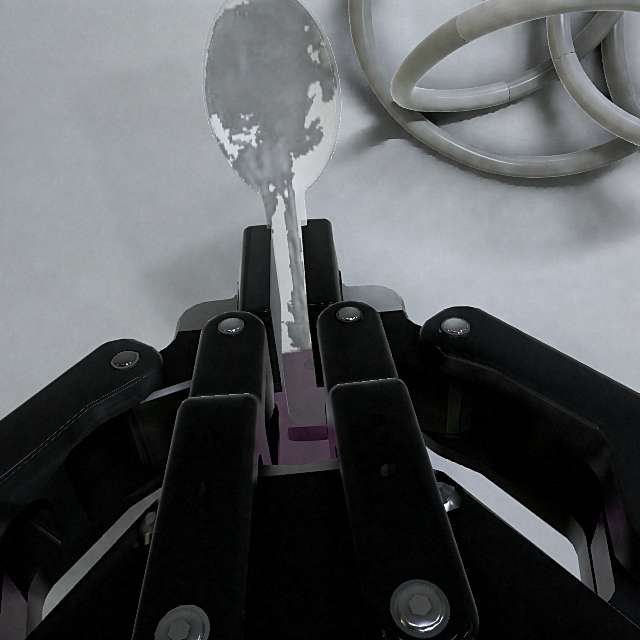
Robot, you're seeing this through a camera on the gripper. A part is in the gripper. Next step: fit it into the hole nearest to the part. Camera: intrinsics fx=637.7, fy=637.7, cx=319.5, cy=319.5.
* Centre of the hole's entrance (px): (312, 433)
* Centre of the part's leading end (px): (310, 423)
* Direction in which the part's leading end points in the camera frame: [0.07, 0.78, 0.62]
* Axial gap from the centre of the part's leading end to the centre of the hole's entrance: 6.8 mm
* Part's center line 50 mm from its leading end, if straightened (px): (295, 286)
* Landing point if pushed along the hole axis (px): (312, 438)

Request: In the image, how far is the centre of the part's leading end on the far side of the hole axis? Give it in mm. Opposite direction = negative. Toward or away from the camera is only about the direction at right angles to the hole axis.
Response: -2.2

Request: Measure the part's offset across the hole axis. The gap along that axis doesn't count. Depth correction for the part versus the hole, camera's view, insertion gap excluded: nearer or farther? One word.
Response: farther

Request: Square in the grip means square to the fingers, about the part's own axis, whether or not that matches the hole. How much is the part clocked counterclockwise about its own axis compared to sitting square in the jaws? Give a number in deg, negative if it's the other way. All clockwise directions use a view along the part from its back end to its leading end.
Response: -3

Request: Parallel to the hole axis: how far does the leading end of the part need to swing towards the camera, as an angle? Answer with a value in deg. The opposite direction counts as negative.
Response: 1
